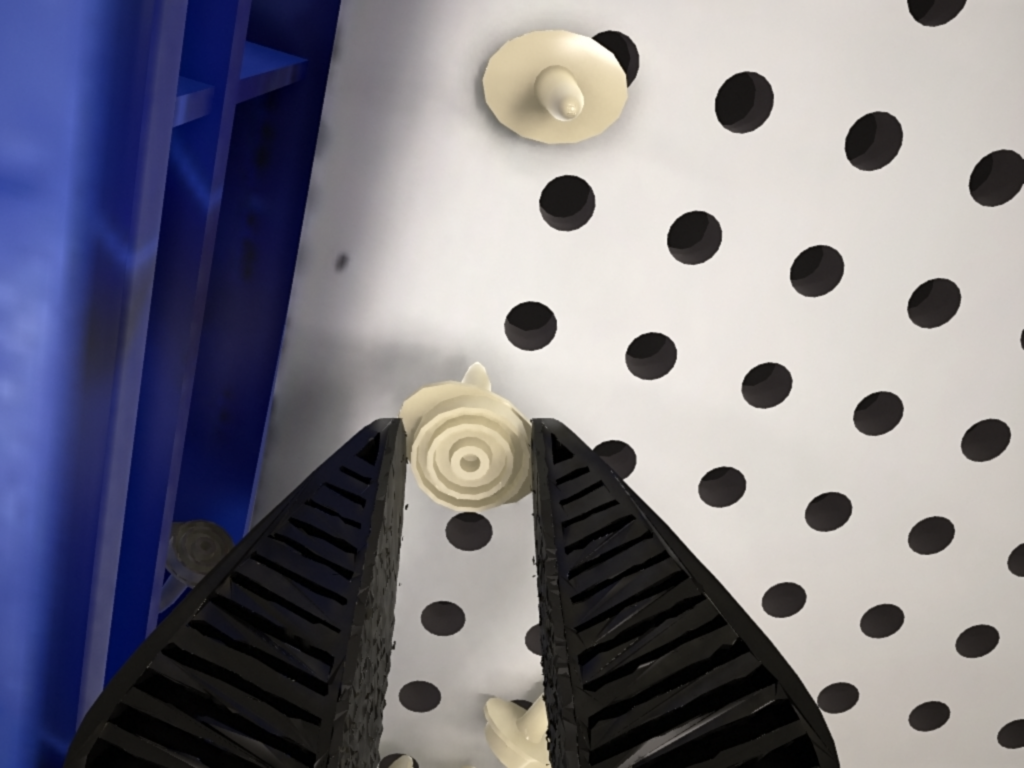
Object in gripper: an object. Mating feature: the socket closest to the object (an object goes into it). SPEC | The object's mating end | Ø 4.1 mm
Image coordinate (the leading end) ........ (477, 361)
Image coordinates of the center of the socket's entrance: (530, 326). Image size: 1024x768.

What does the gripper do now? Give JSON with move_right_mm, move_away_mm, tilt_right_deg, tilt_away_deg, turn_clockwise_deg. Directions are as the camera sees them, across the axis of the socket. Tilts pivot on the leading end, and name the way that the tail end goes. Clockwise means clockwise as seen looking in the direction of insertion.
{"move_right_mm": 10.1, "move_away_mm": -3.2, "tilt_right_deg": 0, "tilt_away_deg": 1, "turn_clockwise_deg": 0}

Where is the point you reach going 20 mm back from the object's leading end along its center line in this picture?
(474, 407)

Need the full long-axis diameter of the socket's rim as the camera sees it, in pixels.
53

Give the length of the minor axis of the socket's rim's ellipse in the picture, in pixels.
50

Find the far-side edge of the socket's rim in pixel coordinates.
(531, 351)

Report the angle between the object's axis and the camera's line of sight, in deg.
22

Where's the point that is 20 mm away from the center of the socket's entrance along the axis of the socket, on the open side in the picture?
(535, 367)

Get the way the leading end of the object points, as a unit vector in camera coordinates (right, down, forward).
[-0.01, -0.40, 0.92]

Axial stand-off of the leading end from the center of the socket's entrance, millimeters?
9.0 mm

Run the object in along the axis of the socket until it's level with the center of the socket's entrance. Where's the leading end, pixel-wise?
(478, 343)

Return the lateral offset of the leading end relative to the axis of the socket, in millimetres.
10.7
